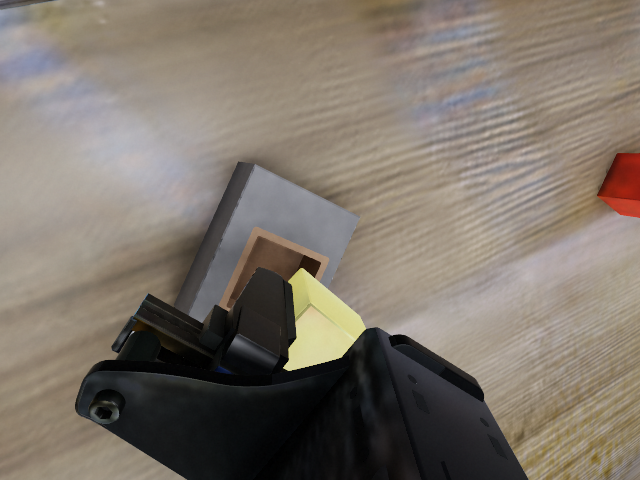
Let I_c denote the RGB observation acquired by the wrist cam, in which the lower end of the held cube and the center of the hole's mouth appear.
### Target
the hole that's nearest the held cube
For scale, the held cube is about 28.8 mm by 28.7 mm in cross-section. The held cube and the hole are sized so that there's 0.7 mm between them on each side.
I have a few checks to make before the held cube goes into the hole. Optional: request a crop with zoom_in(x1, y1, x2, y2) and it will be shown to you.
zoom_in(190, 210, 390, 410)
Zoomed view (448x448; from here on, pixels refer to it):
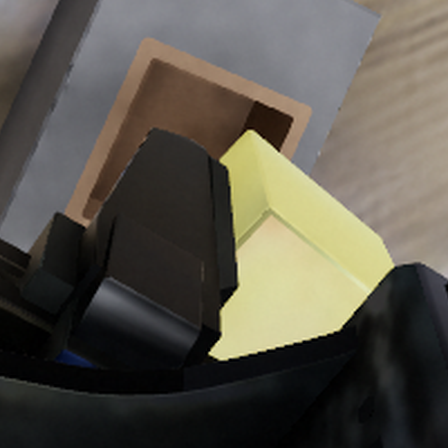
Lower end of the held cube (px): (255, 249)
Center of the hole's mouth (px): (191, 165)
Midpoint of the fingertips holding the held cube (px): (263, 267)
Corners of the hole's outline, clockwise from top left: (152, 56), (295, 117), (227, 266), (79, 217)
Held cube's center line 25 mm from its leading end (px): (271, 330)
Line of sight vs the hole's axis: 25°
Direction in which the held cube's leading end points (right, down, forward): [-0.12, -0.26, 0.96]
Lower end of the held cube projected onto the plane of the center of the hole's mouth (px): (197, 197)
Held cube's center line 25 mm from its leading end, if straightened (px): (325, 313)

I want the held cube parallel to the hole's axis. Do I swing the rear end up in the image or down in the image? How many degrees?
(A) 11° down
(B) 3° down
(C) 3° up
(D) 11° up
C

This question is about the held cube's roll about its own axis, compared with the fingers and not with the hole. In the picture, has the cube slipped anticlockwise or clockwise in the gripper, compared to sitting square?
clockwise

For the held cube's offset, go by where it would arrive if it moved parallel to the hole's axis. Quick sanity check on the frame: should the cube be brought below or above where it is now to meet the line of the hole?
Above

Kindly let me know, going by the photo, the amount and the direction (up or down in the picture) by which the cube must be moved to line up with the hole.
Up, 6 mm

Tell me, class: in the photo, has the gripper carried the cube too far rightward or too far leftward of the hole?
It has carried it too far rightward.

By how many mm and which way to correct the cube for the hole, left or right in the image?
1 mm left

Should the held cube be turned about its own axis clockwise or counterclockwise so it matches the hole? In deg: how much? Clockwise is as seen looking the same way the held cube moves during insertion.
Counterclockwise, 15°

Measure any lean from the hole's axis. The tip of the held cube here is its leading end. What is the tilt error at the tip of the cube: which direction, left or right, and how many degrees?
Right, 17°
